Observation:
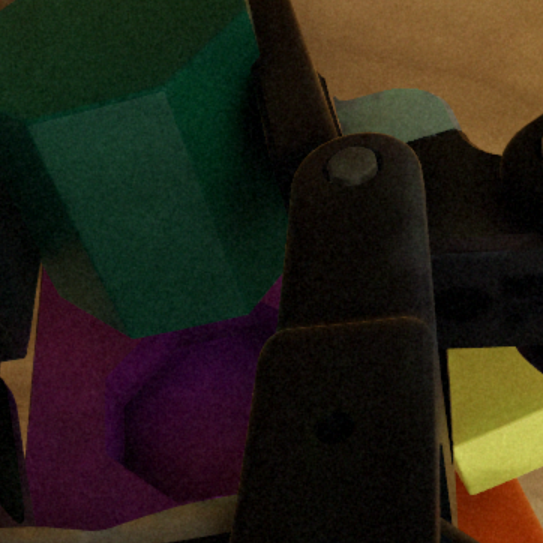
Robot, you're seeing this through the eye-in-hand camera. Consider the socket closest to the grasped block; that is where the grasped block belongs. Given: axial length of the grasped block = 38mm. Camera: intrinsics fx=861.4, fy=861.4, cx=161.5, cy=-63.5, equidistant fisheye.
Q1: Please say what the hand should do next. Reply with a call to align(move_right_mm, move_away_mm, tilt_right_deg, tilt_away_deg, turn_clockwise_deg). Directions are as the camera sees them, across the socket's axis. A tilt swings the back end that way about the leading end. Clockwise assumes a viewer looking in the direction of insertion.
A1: align(-5.0, -8.8, 0, -3, 0)
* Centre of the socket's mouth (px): (218, 393)
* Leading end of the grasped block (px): (183, 234)
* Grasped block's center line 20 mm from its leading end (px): (142, 131)
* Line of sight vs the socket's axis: 34°
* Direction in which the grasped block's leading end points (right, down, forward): [0.29, 0.88, 0.39]
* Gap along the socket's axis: 29.3 mm
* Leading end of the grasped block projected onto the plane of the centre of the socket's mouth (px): (229, 344)
